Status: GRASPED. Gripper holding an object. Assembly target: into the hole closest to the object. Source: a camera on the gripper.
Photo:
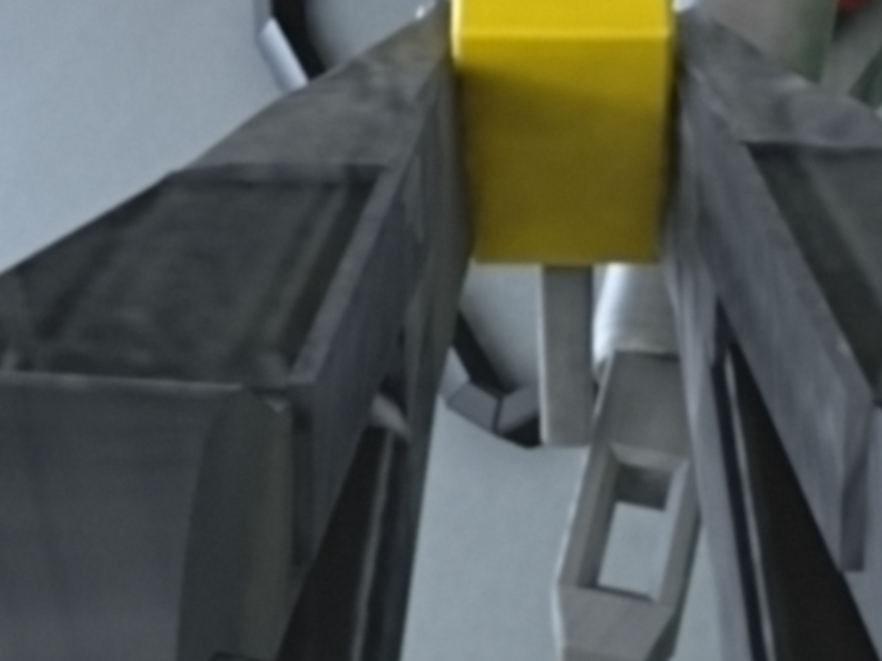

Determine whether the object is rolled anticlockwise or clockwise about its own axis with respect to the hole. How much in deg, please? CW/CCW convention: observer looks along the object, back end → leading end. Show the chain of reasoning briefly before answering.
Across its leading end, its midline runs from (543, 427) to (592, 426)
Matched to the hole, that would run from (543, 422) to (592, 431)
So it's rolled about 13° anticlockwise
Answer: anticlockwise, 13 degrees

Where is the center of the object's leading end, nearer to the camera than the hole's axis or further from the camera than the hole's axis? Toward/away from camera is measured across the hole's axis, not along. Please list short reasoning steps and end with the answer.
Leading end at (567, 426), hole at (633, 521)
Gap along the axis ≈ 1.6 mm
Pushed straight in, it lands at (567, 436)
Its miss has a component of 83.0 px further from the camera
Scale that way ≈ 12.88 px/mm
Offset = 83.0 / 12.88 = 6.4 mm
Answer: further

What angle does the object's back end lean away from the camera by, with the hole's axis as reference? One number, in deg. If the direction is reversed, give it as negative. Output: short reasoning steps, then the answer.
If it were straight, the object would be seen about 26° from end-on
It's seen about 31° from end-on
Its back end leans 31 - 26 = 5° further from the camera, so its leading end points nearer to the camera
Answer: +5
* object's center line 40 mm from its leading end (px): (564, 70)
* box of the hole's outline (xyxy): [585, 451, 679, 594]
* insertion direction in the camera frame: [-0.02, 0.49, 0.87]
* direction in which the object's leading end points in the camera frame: [-0.01, 0.56, 0.83]
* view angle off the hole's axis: 24 degrees
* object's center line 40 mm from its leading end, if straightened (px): (568, 118)
